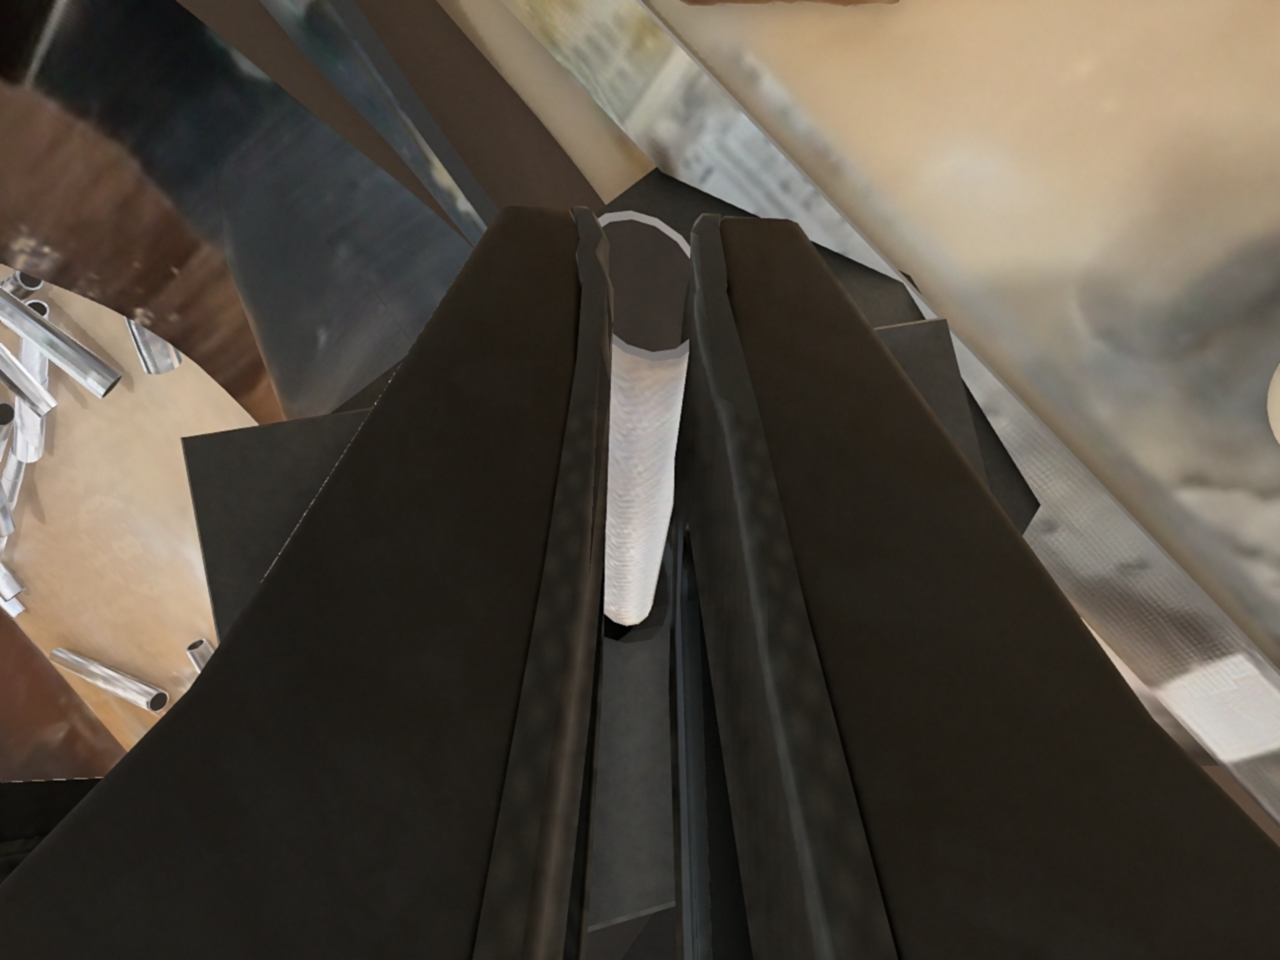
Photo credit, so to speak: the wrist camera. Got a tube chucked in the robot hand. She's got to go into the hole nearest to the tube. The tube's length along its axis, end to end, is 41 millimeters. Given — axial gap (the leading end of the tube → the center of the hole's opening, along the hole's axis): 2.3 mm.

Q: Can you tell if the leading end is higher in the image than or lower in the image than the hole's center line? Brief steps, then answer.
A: Leading end at (621, 587), hole at (621, 564)
Gap along the axis ≈ 2.3 mm
Pushed straight in, it lands at (614, 589)
Its miss has a component of 21.3 px down in the image
Scale that way ≈ 12.73 px/mm
Offset = 21.3 / 12.73 = 1.7 mm
So: Lower

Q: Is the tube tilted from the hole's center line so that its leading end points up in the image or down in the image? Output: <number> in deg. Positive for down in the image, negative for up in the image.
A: +19

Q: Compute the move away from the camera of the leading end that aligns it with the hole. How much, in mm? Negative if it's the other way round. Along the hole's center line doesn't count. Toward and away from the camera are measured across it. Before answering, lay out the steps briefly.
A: Leading end at (621, 587), hole at (621, 564)
Gap along the axis ≈ 2.3 mm
Pushed straight in, it lands at (614, 589)
Its miss has a component of 15.8 px closer to the camera
Scale that way ≈ 12.25 px/mm
Offset = 15.8 / 12.25 = 1.3 mm
So: +1.3

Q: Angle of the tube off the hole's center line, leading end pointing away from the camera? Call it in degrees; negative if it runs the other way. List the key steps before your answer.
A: Leading end at (621, 587)
30 mm back along its center line: (634, 398)
If it were straight, that would be at (764, 541)
The difference has a component of 62.2 px closer to the camera
At about 17.32 px/mm, that's 62.2 / 17.32 = 3.6 mm
Its back end leans asin(3.6 / 30) = 7° that way, so its leading end points farther from the camera
So: +7

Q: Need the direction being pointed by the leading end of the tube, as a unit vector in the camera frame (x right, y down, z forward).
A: [-0.04, 0.42, 0.91]
